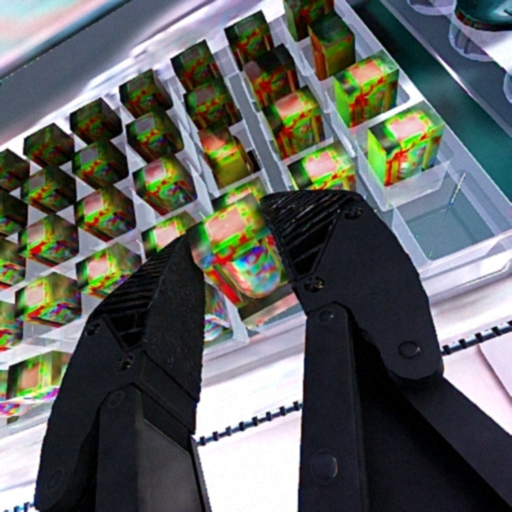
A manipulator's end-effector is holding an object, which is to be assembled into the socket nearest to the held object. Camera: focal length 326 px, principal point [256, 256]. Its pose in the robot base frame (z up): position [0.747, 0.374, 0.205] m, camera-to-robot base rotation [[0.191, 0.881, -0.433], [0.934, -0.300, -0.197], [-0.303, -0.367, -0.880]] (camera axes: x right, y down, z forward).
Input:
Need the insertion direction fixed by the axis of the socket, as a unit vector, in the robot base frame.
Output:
[0.00, 0.00, -1.00]

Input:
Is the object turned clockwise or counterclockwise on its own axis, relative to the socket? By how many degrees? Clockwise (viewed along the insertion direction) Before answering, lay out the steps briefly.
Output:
Across its lower end, its midline runs from [247, 302] to [291, 278]
Matched to the socket, that would run from [246, 299] to [292, 281]
So it's rolled about 9° counterclockwise
Answer: counterclockwise, 9°

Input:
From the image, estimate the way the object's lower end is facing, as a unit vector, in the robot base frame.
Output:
[0.25, 0.03, -0.97]

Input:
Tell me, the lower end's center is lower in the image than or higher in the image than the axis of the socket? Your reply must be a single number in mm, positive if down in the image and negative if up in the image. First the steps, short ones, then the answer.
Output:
Lower end at [269, 290], socket at [271, 284]
Gap along the axis ≈ 12.8 mm
Pushed straight in, it lands at [275, 297]
Its miss has a component of 12.5 px down in the image
Scale that way ≈ 1.76 px/mm
Offset = 12.5 / 1.76 = 7.1 mm
Answer: 7.1

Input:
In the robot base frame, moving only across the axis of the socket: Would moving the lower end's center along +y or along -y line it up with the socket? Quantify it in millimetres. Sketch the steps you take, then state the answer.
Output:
Move right ≈ -1.9 mm, along [0.20, 0.98, 0.00]
Move down in the image ≈ -7.1 mm, along [0.98, -0.20, 0.00]
y: -1.9 × 0.98 + -7.1 × -0.2 = -0.4 mm
Answer: -y, 0.4 mm

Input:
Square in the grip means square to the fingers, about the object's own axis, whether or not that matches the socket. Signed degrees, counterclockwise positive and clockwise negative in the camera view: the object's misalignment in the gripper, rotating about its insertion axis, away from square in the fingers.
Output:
8°

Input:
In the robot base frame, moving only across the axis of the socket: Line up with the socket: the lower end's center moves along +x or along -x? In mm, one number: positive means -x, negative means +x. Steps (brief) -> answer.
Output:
Move right ≈ -1.9 mm, along [0.20, 0.98, 0.00]
Move down in the image ≈ -7.1 mm, along [0.98, -0.20, 0.00]
x: -1.9 × 0.2 + -7.1 × 0.98 = -7.3 mm
Answer: 7.3

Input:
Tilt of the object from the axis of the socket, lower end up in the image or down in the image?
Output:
down

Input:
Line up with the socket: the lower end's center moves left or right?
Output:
left

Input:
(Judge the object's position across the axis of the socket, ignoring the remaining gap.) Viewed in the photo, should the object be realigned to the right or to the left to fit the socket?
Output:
Left

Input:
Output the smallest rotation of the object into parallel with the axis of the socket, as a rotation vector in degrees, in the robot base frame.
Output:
[-2, 15, 0]

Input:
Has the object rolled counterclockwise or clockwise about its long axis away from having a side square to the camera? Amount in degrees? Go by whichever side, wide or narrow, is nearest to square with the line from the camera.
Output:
clockwise, 7°

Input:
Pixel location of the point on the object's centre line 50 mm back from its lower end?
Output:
[226, 228]

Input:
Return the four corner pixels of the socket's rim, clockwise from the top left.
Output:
[230, 267], [293, 240], [319, 305], [248, 332]

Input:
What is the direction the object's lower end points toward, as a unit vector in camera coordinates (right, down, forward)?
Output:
[0.37, 0.57, 0.74]

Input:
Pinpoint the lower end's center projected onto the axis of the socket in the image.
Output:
[265, 277]

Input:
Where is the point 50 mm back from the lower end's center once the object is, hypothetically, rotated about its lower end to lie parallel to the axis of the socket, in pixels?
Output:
[233, 254]
